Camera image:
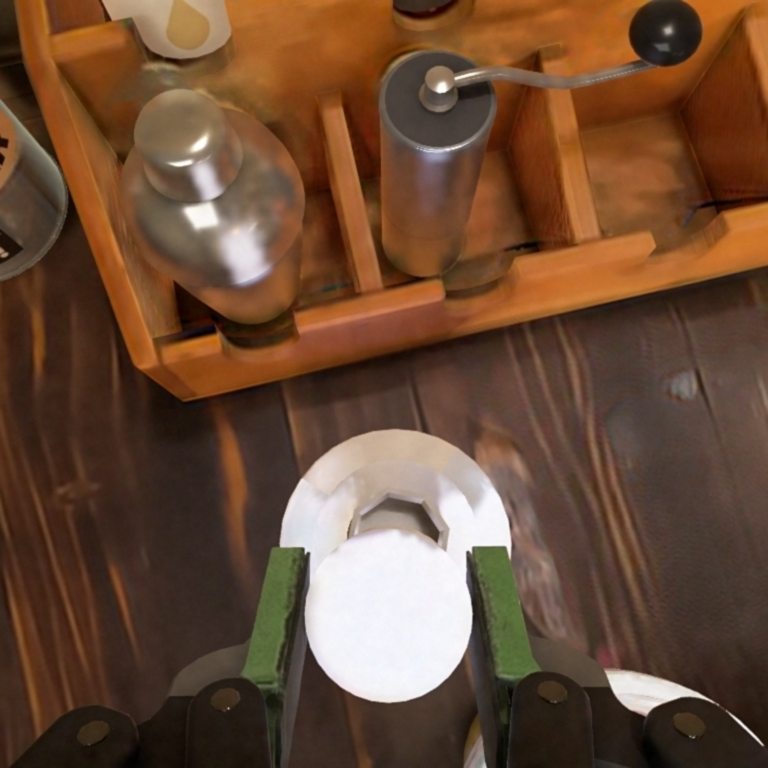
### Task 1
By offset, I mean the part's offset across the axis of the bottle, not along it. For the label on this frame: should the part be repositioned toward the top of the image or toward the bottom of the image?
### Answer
Top
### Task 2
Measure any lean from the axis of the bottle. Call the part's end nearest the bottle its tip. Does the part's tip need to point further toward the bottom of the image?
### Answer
Yes
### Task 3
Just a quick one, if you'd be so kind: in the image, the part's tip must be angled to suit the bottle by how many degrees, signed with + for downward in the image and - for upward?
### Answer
+4°
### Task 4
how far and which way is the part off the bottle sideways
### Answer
2 mm left
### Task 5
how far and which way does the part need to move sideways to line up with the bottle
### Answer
2 mm right
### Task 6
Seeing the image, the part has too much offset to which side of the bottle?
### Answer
The left
